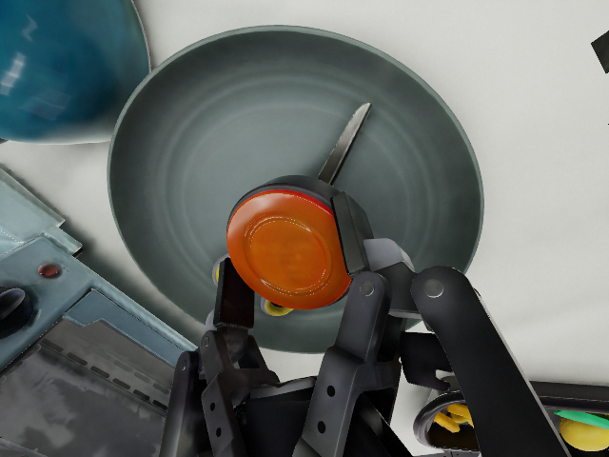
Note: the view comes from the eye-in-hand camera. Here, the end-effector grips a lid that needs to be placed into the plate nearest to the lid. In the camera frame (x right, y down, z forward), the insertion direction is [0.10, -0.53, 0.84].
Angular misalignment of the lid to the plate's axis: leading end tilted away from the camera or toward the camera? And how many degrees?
Away, 4°
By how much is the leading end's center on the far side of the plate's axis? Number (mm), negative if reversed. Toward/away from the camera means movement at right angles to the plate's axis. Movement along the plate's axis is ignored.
-28
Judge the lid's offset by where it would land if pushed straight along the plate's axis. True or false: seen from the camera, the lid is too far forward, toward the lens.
True
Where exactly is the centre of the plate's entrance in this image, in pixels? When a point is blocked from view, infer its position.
(285, 251)
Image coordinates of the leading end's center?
(300, 237)
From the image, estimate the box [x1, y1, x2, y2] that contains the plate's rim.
[110, 32, 478, 352]
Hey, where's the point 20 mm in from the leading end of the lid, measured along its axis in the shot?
(288, 254)
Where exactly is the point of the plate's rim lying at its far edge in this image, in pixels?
(262, 347)
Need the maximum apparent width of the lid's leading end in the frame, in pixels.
127 px
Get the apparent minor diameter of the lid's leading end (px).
107 px
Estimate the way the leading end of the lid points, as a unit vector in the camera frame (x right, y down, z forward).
[0.30, -0.40, 0.87]
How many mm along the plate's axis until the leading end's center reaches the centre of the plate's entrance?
19 mm
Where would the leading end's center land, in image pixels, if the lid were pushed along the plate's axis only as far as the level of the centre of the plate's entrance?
(304, 220)
